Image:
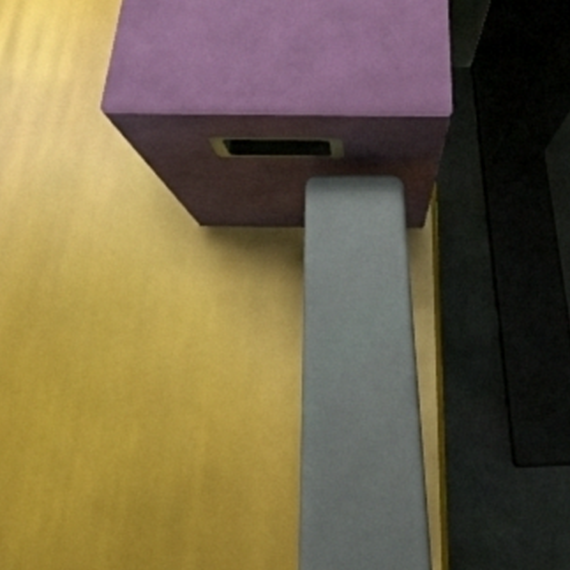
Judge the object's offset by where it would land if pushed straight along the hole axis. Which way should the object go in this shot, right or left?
It should go left.
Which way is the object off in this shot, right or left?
It's off to the right.
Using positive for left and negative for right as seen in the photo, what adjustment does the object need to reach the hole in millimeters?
+13 mm
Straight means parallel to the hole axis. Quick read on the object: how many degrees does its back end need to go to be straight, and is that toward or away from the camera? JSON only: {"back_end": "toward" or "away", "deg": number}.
{"back_end": "away", "deg": 16}
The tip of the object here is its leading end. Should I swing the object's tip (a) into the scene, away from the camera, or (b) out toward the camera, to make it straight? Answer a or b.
b
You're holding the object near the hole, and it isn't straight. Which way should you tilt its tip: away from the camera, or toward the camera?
toward
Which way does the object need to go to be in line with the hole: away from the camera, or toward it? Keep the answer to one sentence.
It needs to go toward the camera.
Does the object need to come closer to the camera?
Yes.
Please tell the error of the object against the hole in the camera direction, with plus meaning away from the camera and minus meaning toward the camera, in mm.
+8 mm
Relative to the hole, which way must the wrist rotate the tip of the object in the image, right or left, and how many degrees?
Right, 2 degrees
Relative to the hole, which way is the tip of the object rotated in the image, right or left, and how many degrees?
Left, 2 degrees
